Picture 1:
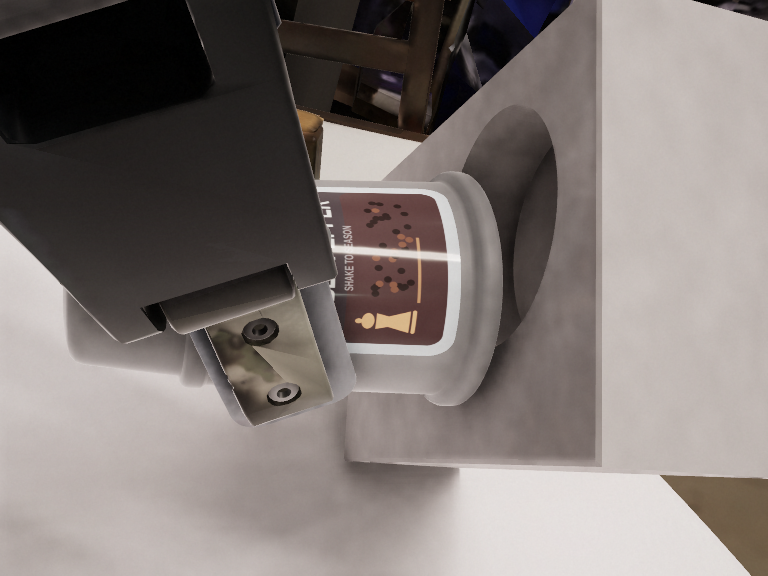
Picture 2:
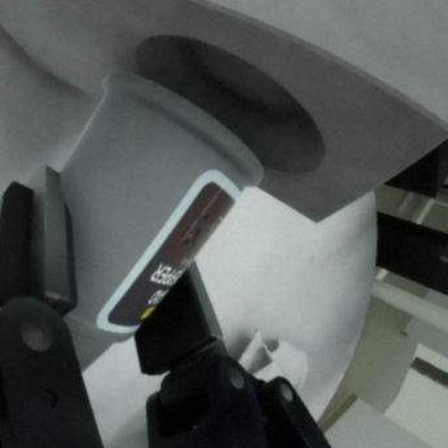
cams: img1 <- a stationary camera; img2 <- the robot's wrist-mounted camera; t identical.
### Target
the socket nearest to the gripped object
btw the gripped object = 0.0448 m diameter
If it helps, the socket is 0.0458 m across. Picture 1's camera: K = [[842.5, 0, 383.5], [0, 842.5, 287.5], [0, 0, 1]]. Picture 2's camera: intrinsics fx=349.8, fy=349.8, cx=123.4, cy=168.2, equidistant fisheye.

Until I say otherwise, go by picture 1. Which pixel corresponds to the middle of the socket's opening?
(494, 227)

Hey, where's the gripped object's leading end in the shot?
(456, 288)

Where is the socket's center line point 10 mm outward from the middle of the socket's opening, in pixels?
(444, 219)

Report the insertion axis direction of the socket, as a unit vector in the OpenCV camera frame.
[0.94, 0.12, 0.31]

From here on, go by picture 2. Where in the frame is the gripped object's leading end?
(186, 124)

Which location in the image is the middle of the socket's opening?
(225, 112)

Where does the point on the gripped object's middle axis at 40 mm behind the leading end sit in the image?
(94, 258)

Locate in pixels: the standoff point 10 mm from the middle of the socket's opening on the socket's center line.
(201, 150)

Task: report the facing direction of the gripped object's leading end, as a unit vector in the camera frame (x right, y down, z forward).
[0.57, -0.82, -0.02]

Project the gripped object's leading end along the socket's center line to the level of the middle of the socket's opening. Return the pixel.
(193, 114)

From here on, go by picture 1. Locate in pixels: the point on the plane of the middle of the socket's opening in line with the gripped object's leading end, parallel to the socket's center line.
(471, 290)

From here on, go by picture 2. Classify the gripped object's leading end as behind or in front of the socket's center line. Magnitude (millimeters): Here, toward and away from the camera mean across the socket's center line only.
behind, 12.7 mm

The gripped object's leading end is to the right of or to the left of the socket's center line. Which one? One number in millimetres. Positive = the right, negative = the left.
-5.9

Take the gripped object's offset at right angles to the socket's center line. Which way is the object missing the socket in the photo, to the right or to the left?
It's missing it to the left.

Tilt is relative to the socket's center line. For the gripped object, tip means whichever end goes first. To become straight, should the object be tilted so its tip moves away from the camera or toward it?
It should be tilted so its tip moves away from the camera.

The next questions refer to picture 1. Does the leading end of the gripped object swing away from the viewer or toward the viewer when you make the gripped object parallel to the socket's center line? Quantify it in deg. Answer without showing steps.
away, 1.0°
